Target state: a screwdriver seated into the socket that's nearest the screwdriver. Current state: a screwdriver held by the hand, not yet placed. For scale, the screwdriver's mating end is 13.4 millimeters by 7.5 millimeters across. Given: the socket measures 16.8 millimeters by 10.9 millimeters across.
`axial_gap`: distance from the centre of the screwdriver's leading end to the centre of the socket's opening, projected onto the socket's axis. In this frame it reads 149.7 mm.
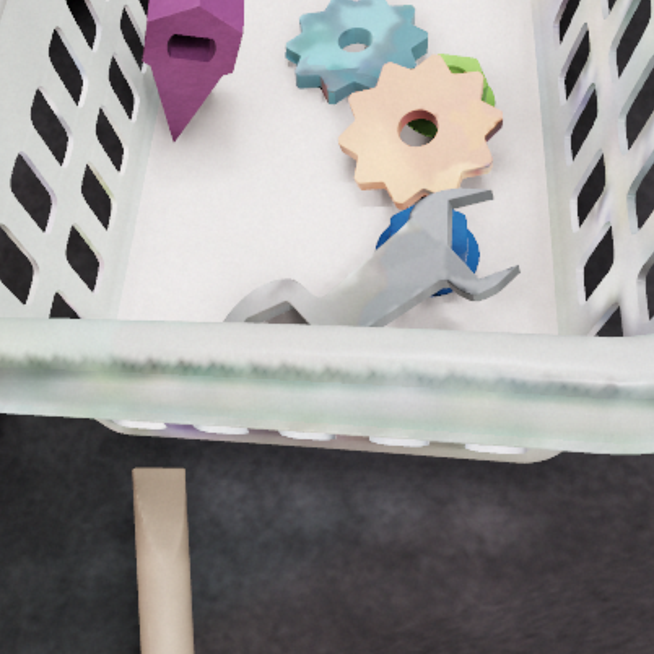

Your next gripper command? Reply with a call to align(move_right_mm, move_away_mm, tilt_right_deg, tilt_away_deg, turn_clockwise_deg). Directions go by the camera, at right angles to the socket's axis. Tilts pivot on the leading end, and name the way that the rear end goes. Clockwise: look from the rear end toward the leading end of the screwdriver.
align(0.4, 2.0, -7, 3, -2)

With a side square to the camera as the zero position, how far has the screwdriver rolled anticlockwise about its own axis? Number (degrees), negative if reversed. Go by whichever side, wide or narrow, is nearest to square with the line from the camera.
-9

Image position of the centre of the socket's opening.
(191, 48)

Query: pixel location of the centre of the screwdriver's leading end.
(158, 469)

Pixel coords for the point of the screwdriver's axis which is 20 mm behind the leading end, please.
(162, 548)

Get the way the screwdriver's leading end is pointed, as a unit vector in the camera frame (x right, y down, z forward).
[-0.03, -0.85, 0.53]

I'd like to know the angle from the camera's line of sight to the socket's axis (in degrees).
44

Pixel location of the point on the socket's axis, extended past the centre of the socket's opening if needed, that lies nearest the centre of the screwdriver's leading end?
(160, 471)

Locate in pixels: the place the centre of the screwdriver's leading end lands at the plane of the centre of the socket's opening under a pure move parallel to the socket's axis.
(190, 43)
